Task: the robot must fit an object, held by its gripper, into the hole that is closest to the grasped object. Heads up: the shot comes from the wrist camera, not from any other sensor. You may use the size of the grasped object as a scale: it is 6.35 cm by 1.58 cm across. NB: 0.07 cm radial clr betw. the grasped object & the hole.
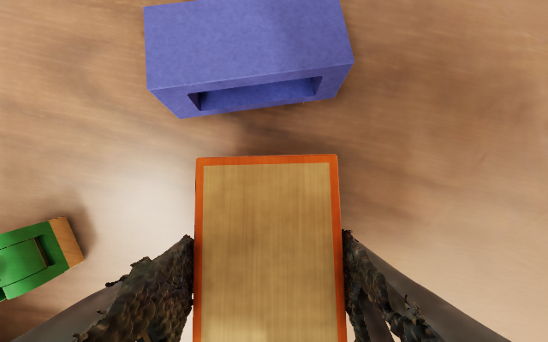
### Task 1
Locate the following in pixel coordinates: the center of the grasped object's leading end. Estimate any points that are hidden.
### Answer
x=266, y=158
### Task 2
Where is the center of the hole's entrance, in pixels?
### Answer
x=257, y=94
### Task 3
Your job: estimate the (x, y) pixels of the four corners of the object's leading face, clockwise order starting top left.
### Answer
x=194, y=157, x=337, y=153, x=328, y=159, x=207, y=162
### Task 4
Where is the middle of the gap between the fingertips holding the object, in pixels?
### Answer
x=268, y=249
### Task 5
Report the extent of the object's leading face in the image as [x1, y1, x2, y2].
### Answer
[194, 153, 337, 162]
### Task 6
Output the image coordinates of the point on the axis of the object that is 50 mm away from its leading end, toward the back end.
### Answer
x=268, y=266
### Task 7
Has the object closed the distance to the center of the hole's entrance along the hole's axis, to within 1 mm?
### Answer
no
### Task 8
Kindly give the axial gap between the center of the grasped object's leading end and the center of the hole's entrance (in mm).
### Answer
33.7 mm
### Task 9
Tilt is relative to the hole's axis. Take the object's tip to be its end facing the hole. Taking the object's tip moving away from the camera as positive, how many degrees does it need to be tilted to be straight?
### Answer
4°
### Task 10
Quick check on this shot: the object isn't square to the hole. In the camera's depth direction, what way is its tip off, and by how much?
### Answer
Toward the camera, 4°
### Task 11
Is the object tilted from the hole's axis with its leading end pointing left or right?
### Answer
right
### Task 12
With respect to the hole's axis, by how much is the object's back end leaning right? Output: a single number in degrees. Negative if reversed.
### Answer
-7
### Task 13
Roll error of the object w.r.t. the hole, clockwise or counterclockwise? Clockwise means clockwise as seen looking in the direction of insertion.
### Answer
counterclockwise
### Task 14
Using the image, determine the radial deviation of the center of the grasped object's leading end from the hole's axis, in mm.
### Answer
0.2 mm
